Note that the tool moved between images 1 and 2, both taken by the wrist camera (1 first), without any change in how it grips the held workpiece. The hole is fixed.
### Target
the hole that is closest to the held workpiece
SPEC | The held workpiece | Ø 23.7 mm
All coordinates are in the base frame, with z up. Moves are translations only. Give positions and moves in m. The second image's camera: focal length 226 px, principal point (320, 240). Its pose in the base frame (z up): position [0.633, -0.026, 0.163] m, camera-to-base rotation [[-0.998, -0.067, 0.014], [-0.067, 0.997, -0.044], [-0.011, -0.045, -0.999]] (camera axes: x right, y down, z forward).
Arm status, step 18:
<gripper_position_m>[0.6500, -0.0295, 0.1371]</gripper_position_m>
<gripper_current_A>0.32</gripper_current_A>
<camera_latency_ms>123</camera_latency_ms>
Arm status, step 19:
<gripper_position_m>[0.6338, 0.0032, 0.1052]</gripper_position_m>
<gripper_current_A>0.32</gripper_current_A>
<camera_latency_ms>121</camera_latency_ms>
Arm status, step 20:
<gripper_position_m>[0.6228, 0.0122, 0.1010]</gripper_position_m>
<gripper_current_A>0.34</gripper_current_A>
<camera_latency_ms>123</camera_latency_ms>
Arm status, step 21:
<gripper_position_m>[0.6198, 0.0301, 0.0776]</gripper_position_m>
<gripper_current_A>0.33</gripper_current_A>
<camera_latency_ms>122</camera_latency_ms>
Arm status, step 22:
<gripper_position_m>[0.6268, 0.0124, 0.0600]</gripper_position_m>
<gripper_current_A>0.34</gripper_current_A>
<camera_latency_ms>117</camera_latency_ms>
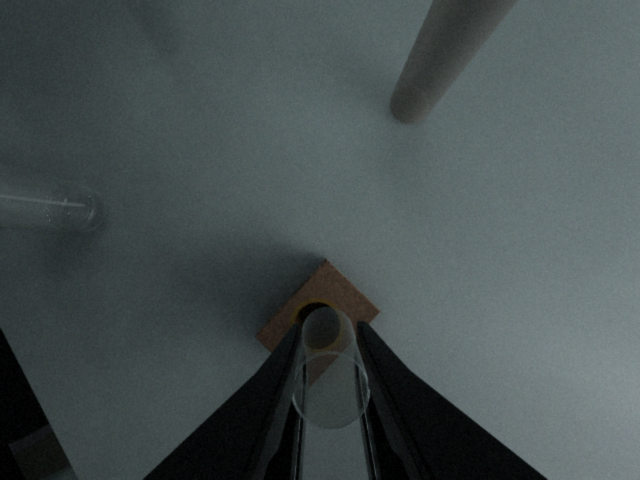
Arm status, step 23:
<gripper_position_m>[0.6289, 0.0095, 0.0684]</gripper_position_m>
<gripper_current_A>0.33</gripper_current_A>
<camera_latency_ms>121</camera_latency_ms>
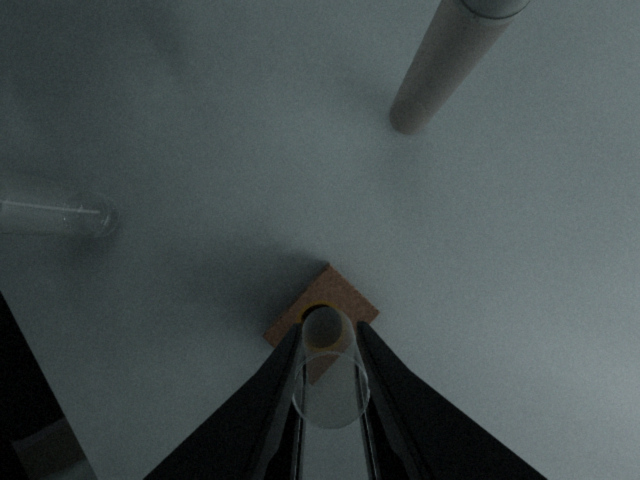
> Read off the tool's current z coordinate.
0.0684 m
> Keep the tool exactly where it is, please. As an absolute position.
[0.6289, 0.0095, 0.0684]
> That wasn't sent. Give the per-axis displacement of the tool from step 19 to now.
[-0.0049, 0.0063, -0.0368]
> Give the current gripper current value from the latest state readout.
0.33 A
